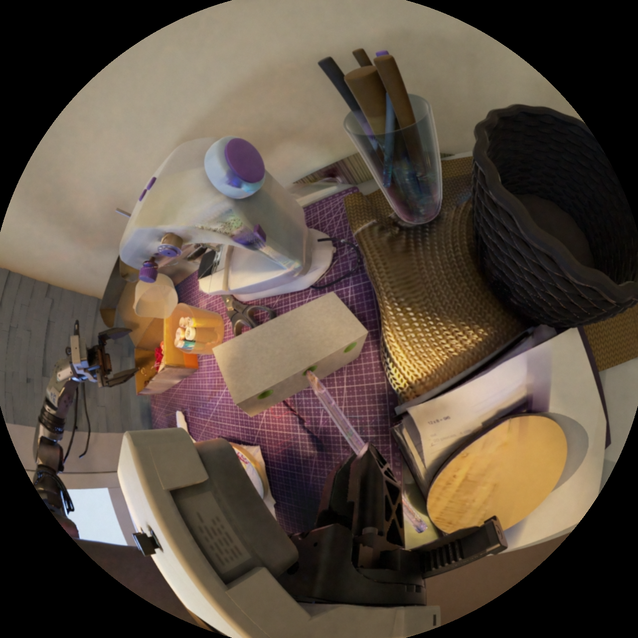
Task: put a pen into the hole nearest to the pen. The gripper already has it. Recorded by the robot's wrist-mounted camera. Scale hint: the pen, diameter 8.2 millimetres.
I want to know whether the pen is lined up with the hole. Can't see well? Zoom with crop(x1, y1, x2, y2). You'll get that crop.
crop(270, 330, 370, 430)
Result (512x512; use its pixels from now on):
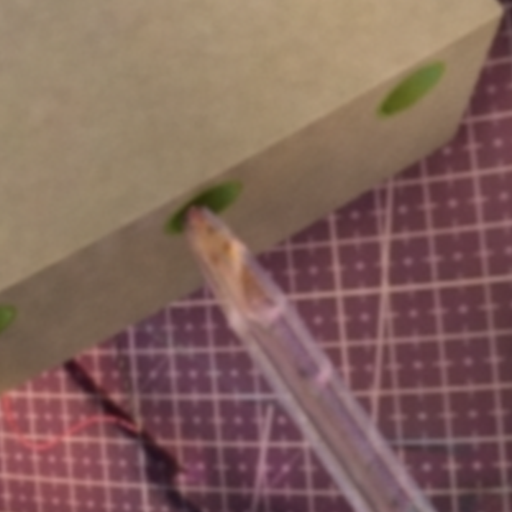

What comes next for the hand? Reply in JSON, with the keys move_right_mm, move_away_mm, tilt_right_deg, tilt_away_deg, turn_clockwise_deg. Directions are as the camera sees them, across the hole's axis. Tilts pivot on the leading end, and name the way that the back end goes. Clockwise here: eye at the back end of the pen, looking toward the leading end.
{"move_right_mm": 1.6, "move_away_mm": 9.9, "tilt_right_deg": 0, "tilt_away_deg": 0, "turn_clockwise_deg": 0}

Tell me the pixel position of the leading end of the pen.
(189, 207)

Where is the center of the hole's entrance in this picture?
(203, 208)

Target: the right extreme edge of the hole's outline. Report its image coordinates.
(236, 187)

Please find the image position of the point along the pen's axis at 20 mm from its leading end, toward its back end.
(267, 325)

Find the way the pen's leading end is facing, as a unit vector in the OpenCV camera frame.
[-0.53, -0.70, 0.47]

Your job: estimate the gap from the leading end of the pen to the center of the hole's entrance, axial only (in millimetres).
2

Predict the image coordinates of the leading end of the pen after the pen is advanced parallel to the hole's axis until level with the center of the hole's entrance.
(181, 194)
